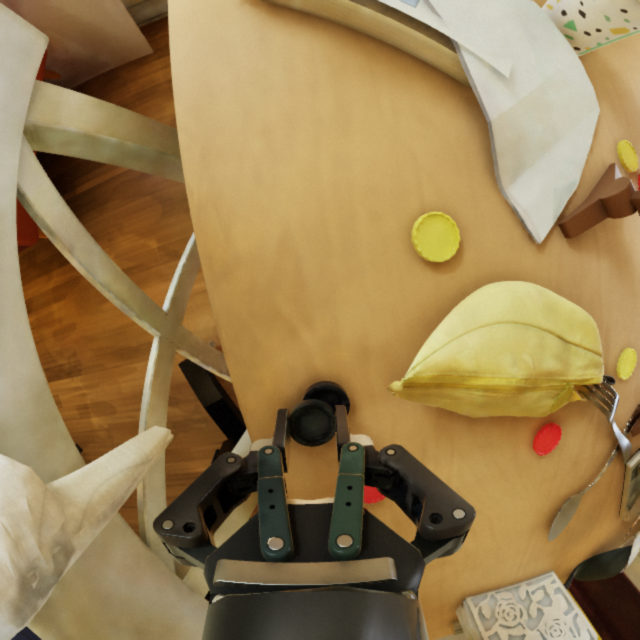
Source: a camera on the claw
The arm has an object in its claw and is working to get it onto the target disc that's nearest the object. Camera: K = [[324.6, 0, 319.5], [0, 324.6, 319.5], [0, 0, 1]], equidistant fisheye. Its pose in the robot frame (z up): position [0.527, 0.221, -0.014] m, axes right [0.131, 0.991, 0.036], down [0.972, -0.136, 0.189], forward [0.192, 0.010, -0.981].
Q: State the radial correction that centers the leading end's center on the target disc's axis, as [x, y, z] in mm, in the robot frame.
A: [-7.0, 9.8, 0.0]
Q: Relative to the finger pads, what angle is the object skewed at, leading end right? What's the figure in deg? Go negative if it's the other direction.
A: -2
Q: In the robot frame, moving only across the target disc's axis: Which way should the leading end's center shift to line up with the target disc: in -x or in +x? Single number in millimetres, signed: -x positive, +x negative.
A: 7.0
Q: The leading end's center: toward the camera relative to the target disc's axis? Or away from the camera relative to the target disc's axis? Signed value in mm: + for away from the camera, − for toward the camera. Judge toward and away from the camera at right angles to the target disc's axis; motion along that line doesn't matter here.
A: 7.6
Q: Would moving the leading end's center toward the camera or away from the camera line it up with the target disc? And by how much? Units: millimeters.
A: Toward, 7.6 mm
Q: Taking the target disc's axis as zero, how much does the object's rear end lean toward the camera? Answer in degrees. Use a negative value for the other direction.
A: 0
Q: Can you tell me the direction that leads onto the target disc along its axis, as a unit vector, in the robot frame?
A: [0.00, 0.00, -1.00]
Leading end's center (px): (312, 420)
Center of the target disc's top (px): (325, 407)
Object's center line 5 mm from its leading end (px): (312, 424)
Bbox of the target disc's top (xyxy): [301, 385, 350, 428]
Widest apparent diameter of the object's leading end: 49 px
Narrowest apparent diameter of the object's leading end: 42 px
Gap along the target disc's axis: 3.1 mm
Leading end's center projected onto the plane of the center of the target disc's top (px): (312, 418)
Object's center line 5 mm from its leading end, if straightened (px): (312, 424)
